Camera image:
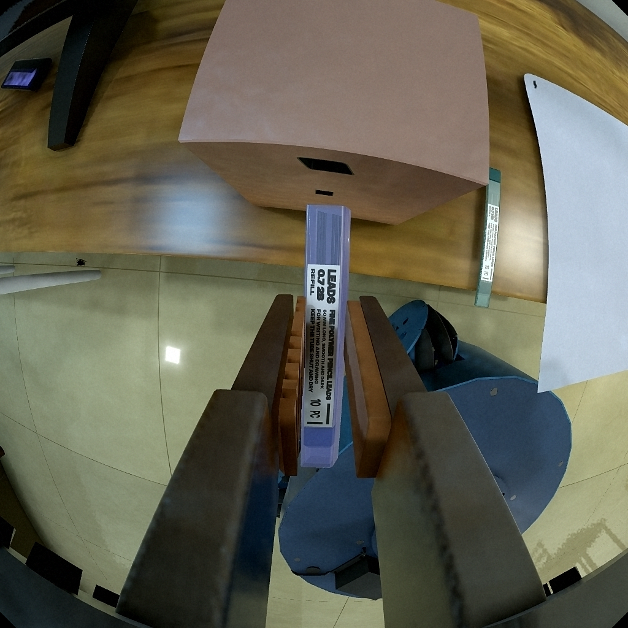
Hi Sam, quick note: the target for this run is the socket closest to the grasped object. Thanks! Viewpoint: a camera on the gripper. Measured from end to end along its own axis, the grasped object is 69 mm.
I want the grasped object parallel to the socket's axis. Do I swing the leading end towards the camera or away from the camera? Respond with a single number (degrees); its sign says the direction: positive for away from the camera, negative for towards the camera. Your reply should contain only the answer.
-1

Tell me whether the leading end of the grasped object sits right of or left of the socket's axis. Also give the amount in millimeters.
1.9 mm right

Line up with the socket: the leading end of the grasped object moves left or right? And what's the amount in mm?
1.9 mm left

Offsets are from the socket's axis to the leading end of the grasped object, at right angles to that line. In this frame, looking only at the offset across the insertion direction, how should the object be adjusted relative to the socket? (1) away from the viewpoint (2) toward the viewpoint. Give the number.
1

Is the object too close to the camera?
Yes.
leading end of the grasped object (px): (329, 206)
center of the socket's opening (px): (326, 166)
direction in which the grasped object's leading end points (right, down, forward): [0.03, -0.99, -0.16]
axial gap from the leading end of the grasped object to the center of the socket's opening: 10.8 mm
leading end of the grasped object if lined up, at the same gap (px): (321, 207)
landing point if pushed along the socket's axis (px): (335, 164)
